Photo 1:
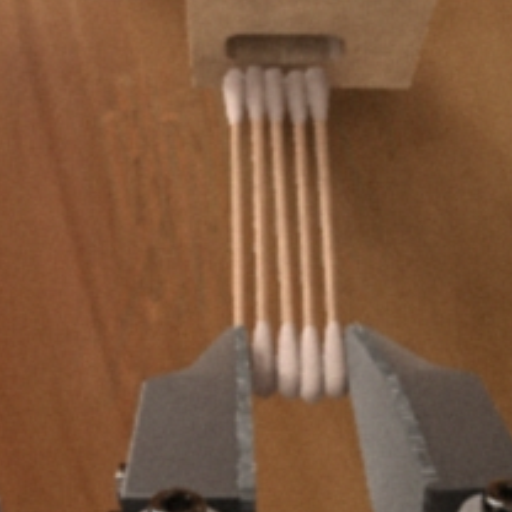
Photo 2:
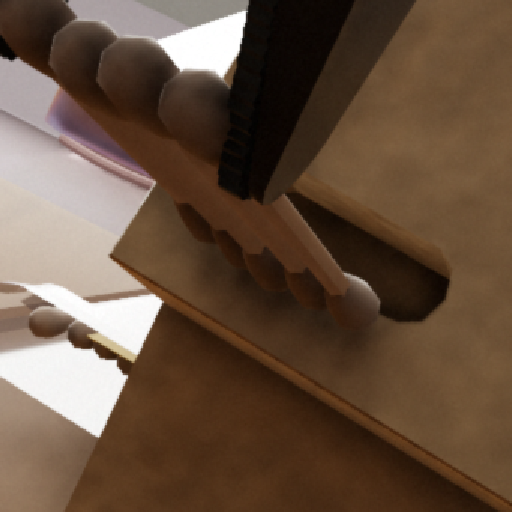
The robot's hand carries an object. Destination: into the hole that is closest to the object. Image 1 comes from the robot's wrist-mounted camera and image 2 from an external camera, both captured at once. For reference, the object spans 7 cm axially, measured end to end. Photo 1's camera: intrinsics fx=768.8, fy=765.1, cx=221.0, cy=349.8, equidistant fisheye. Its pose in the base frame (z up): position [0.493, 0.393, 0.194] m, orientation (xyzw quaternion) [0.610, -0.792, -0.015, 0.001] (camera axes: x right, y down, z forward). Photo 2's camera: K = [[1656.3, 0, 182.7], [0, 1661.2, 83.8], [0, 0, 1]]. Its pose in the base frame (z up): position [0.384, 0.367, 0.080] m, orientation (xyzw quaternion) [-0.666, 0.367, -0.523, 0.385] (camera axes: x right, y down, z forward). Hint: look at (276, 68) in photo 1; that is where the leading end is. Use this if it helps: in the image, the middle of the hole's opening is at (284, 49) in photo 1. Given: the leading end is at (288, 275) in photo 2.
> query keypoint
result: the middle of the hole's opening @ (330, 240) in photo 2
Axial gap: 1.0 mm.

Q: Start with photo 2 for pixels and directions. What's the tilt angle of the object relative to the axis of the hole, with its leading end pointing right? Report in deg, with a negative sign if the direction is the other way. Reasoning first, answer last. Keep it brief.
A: Leading end at (288, 275)
50 mm back along its center line: (156, 128)
If it were straight, that would be at (167, 121)
The difference has a component of 11.2 px left
At about 13.96 px/mm, that's 11.2 / 13.96 = 0.8 mm
Its rear end leans asin(0.8 / 50) = 1° that way, so its leading end points right
Answer: 1
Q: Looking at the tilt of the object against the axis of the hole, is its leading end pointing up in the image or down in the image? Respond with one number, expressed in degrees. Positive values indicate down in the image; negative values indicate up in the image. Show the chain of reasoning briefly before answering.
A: Leading end at (288, 275)
50 mm back along its center line: (156, 128)
If it were straight, that would be at (167, 121)
The difference has a component of 6.2 px down in the image
At about 13.71 px/mm, that's 6.2 / 13.71 = 0.5 mm
Its rear end leans asin(0.5 / 50) = 1° that way, so its leading end points up in the image
Answer: -1
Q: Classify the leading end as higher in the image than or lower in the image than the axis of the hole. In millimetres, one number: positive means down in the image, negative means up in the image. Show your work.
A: Leading end at (288, 275), hole at (330, 240)
Gap along the axis ≈ 1.0 mm
Pushed straight in, it lands at (290, 277)
Its miss has a component of 34.7 px down in the image
Scale that way ≈ 10.01 px/mm
Offset = 34.7 / 10.01 = 3.5 mm
Answer: 3.5
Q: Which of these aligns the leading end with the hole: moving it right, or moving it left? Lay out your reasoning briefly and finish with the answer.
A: Leading end at (288, 275), hole at (330, 240)
Gap along the axis ≈ 1.0 mm
Pushed straight in, it lands at (290, 277)
Its miss has a component of 41.5 px left
Scale that way ≈ 10.11 px/mm
Offset = 41.5 / 10.11 = 4.1 mm
Answer: Right
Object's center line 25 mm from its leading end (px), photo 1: (281, 171)
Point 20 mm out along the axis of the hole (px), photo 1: (291, 129)
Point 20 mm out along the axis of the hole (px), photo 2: (297, 186)
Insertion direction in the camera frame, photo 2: [0.23, 0.32, 0.92]
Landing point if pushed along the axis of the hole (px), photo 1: (276, 65)
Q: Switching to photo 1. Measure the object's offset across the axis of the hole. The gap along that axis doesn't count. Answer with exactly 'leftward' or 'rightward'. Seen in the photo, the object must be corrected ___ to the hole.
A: rightward
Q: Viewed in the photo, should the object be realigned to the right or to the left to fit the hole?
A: Right
